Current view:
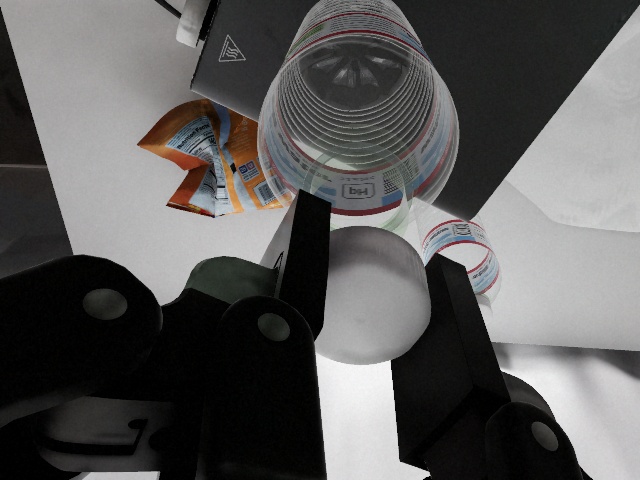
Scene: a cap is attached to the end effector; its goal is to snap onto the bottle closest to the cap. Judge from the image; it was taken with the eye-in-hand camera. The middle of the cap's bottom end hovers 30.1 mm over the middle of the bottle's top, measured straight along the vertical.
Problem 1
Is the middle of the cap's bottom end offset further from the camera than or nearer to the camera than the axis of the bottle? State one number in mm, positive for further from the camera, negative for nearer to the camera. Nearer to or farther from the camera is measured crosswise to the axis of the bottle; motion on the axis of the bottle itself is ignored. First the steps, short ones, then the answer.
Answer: Leading end at (359, 282), bottle at (357, 196)
Gap along the axis ≈ 30.1 mm
Pushed straight on, it lands at (358, 210)
Its miss has a component of 14.5 px further from the camera
Scale that way ≈ 3.46 px/mm
Offset = 14.5 / 3.46 = 4.2 mm
Answer: 4.2

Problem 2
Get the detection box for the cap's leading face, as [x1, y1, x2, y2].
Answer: [294, 225, 426, 331]

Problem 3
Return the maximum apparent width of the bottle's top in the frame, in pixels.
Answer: 112

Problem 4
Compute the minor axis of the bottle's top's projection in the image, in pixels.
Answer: 97

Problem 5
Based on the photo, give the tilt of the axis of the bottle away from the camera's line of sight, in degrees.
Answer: 28

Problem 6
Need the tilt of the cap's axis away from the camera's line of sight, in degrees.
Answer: 37

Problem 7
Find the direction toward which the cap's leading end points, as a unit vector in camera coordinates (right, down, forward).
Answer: [0.05, -0.54, 0.84]
